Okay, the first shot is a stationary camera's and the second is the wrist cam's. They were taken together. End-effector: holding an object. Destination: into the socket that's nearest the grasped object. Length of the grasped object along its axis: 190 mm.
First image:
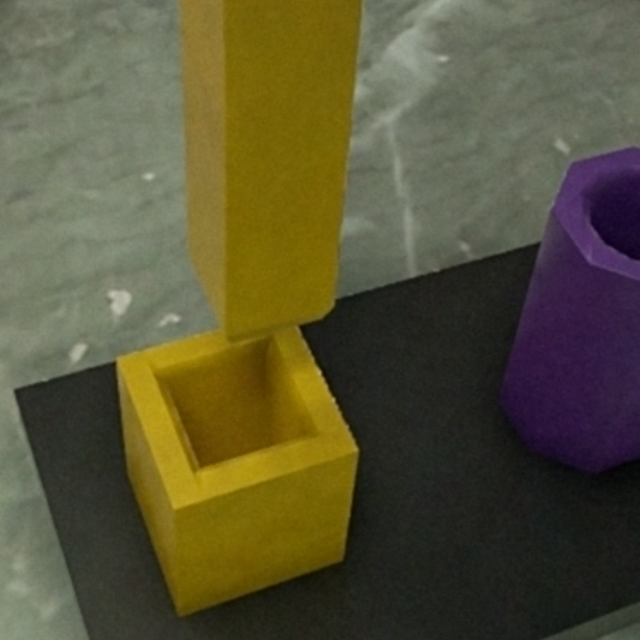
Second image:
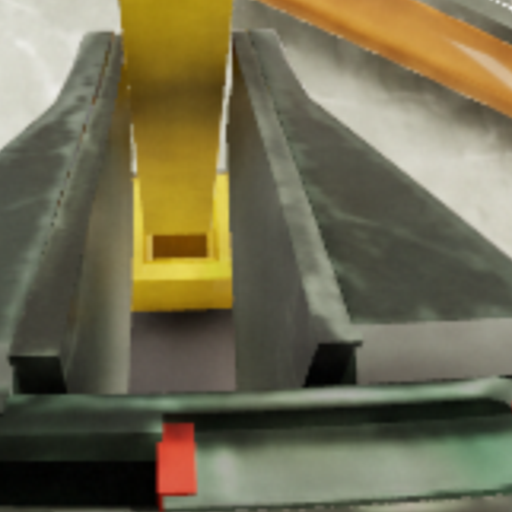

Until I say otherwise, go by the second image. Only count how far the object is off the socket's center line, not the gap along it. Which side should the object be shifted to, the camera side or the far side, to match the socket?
The far side, 2.9 mm.
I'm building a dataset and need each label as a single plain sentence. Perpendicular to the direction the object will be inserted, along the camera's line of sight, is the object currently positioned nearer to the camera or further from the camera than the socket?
It is positioned nearer to the camera.
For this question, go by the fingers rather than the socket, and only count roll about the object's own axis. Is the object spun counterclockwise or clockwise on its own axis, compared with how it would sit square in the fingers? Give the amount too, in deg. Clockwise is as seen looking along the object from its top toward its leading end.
counterclockwise, 1 degree
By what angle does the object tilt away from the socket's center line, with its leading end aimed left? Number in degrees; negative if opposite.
0
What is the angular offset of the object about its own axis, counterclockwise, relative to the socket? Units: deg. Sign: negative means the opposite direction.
0
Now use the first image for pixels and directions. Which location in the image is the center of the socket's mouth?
(234, 402)
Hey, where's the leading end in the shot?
(259, 296)
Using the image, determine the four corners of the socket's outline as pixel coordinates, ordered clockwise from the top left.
(156, 372), (270, 339), (315, 433), (195, 470)
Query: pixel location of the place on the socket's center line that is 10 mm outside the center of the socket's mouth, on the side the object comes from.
(235, 358)
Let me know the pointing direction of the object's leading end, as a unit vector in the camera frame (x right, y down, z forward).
[-0.06, 0.67, 0.74]
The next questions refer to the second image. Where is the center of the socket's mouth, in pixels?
(179, 226)
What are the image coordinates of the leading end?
(176, 207)
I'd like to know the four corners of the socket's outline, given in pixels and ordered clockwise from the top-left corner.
(143, 194), (214, 191), (217, 259), (144, 262)
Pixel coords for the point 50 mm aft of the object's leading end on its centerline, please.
(175, 106)
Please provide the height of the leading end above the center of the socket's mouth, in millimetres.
22.1 mm
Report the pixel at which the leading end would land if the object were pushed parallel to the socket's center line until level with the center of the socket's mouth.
(177, 238)
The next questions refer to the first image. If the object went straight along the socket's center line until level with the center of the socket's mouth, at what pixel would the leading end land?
(256, 399)
